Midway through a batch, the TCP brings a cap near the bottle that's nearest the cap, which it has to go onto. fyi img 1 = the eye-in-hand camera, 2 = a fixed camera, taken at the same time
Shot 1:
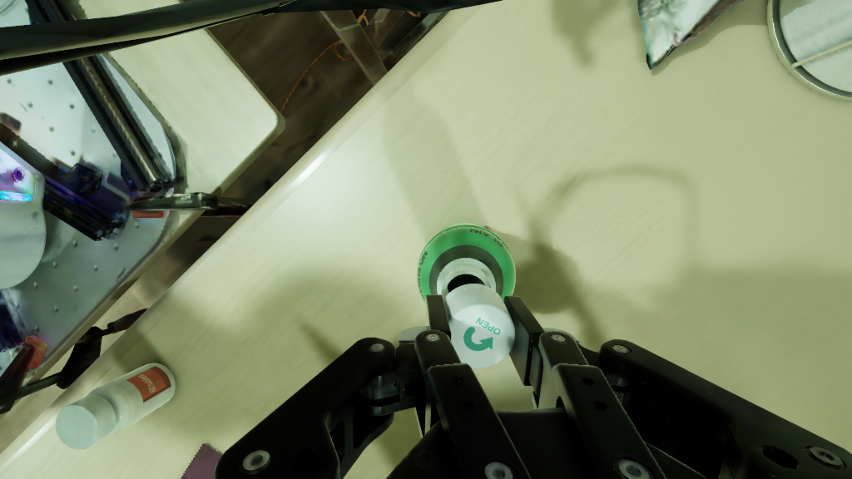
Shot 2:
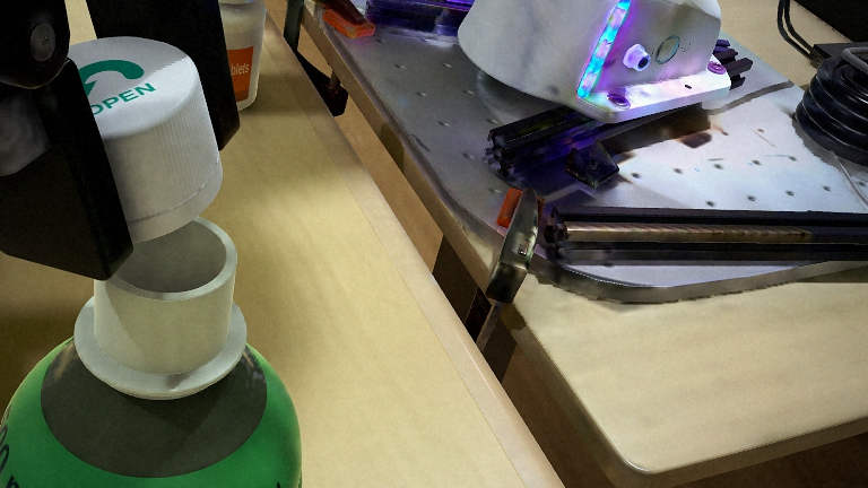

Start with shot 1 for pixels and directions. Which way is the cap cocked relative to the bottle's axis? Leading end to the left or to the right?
Left

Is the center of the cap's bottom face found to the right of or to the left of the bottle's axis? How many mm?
2 mm right

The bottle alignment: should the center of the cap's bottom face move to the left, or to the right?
Left

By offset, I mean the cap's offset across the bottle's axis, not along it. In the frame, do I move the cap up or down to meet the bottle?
up

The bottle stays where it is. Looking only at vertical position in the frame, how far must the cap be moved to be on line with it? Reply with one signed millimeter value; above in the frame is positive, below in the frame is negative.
+6 mm

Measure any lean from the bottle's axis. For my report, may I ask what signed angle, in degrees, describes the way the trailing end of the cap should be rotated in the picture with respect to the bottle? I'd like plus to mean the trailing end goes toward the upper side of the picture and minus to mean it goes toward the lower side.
+11°

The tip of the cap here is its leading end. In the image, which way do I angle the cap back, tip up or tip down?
Tip down
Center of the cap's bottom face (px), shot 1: (471, 314)
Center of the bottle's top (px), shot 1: (466, 295)
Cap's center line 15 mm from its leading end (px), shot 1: (477, 330)
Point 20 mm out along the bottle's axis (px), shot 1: (467, 304)
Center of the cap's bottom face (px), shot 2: (132, 185)
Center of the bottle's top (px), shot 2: (167, 252)
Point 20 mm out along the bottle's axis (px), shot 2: (172, 163)
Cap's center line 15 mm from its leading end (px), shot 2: (111, 113)
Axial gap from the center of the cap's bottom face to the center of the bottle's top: 14 mm
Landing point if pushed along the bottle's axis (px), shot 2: (131, 248)
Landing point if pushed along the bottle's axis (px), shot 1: (471, 306)
